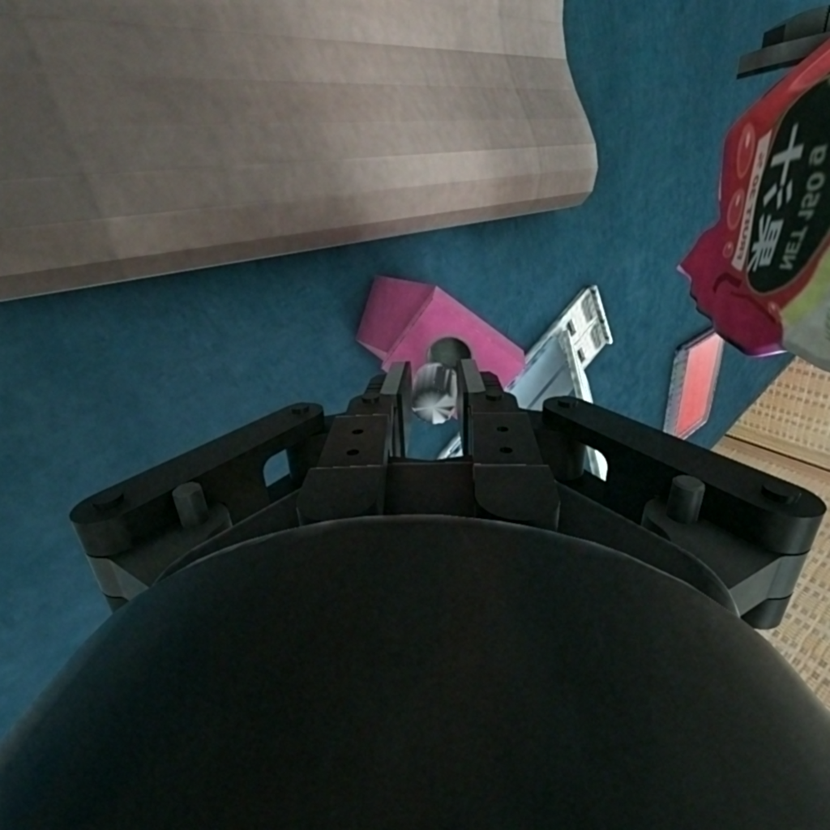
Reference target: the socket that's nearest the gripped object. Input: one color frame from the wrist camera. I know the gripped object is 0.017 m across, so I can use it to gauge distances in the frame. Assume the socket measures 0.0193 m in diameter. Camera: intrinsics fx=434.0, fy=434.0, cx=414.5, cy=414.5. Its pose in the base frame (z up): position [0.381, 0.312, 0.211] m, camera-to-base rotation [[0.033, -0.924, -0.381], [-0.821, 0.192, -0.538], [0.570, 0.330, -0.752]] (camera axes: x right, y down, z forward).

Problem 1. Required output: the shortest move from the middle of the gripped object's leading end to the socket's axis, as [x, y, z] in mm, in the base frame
[-2.9, -2.7, 1.7]
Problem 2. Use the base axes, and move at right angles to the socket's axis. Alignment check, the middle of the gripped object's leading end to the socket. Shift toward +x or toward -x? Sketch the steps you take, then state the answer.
Move to the right ≈ 3.4 mm, along [-0.11, -0.75, 0.65]
Move away from the viewer ≈ 2.6 mm, along [-0.98, -0.04, -0.21]
x: 3.4 × -0.11 + 2.6 × -0.98 = -2.9 mm
Answer: -x
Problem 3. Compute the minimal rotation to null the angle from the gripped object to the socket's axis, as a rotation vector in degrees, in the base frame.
[-1, 1, -1]
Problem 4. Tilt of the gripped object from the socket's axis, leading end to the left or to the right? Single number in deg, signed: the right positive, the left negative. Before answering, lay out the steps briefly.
Leading end at (436, 381)
10 mm back along its center line: (434, 395)
If it were straight, that would be at (434, 394)
The difference has a component of 0.5 px to the right
At about 2.75 px/mm, that's 0.5 / 2.75 = 0.2 mm
Its rear end leans asin(0.2 / 10) = 1° that way, so its leading end points to the left
Answer: -1
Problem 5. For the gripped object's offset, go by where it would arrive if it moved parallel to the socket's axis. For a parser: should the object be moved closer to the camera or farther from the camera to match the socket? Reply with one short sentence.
It should be moved farther from the camera.
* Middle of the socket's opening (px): (449, 357)
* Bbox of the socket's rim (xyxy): [427, 337, 471, 377]
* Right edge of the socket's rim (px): (471, 361)
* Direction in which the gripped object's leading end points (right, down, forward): [0.12, -0.56, 0.82]
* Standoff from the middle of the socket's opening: 28.2 mm
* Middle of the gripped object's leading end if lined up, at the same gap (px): (444, 388)
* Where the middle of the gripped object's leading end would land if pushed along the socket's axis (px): (442, 351)
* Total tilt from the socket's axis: 2°
